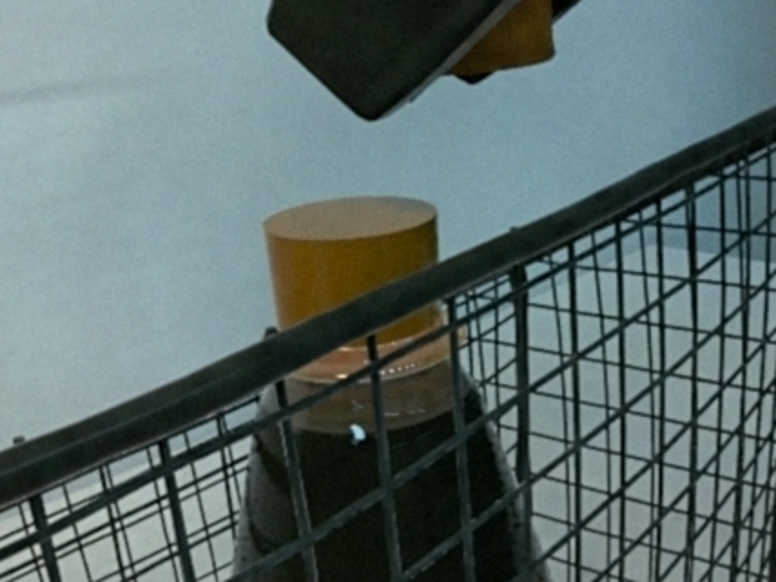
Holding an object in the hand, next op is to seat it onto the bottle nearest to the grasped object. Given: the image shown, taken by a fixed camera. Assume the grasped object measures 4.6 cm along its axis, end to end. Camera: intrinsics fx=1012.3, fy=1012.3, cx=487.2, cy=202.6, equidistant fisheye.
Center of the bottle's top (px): (349, 216)
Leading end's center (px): (449, 63)
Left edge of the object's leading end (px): (343, 71)
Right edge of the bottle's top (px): (438, 209)
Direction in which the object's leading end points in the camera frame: [0.06, 0.97, 0.25]
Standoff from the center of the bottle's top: 20.3 mm
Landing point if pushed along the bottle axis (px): (458, 199)
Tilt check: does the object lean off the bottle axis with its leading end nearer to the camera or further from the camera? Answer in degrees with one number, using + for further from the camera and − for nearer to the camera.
1
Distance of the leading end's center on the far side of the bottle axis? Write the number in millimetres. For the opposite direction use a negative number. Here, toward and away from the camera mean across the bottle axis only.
5.3
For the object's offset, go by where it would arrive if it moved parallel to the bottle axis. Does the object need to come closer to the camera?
Yes.
